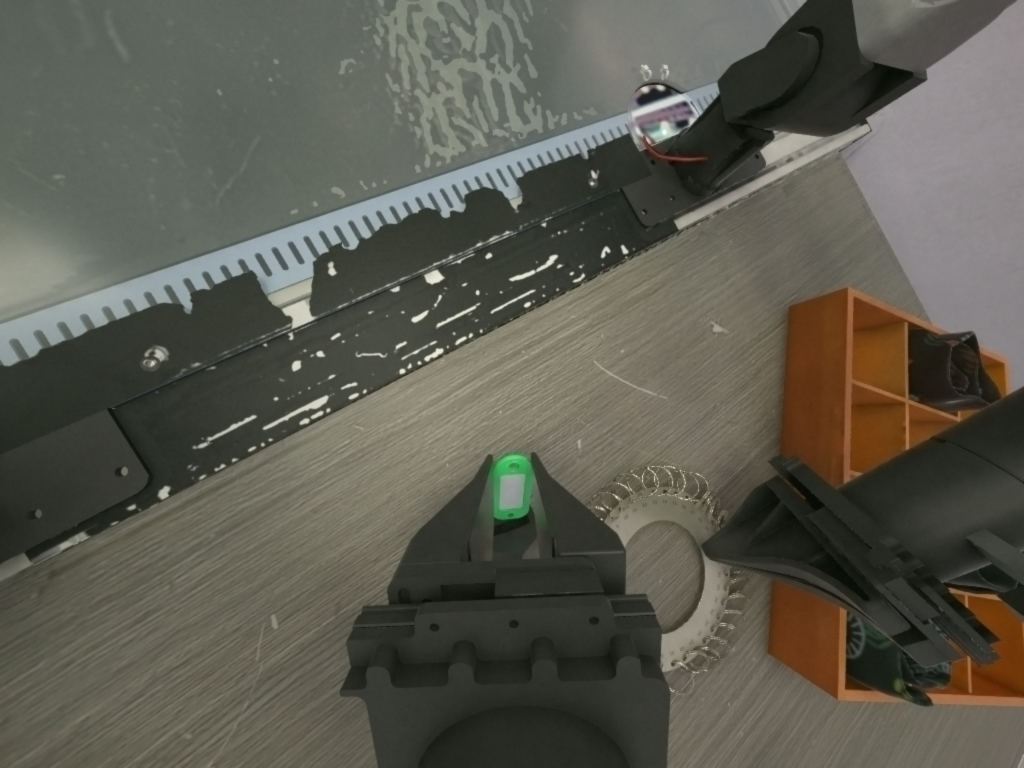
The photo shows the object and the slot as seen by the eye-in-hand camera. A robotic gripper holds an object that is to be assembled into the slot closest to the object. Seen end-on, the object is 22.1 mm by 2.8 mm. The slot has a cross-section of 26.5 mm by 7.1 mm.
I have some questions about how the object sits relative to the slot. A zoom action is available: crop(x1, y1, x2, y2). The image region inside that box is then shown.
crop(420, 420, 570, 570)
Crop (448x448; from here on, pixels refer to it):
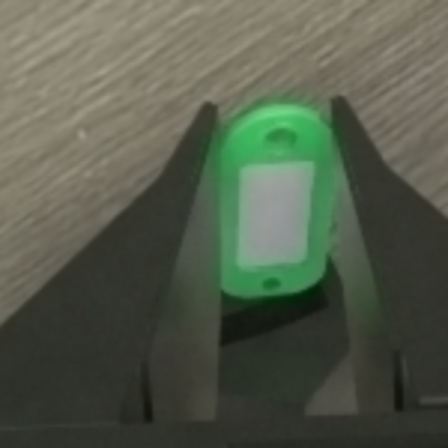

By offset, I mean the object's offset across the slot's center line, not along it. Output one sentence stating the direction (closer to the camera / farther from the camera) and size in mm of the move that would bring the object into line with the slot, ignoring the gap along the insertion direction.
Move it 3.0 mm farther from the camera.

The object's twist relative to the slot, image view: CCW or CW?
CW

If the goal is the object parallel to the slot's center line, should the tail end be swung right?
No

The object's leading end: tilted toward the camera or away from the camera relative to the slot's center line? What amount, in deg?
0°

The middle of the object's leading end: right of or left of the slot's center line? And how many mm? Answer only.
Right, 0.7 mm

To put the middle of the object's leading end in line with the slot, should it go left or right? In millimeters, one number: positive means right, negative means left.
-0.7

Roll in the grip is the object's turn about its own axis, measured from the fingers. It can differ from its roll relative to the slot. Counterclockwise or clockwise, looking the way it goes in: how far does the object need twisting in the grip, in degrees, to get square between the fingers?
clockwise, 7 degrees

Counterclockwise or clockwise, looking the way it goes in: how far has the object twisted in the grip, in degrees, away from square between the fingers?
counterclockwise, 7 degrees

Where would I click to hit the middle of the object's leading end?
[269, 291]

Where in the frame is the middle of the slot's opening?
[267, 315]

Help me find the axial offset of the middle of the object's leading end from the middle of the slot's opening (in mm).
11.7 mm

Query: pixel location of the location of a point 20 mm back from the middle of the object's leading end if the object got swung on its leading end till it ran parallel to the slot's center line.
[263, 224]

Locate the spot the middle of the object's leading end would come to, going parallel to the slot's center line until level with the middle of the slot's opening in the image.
[272, 328]
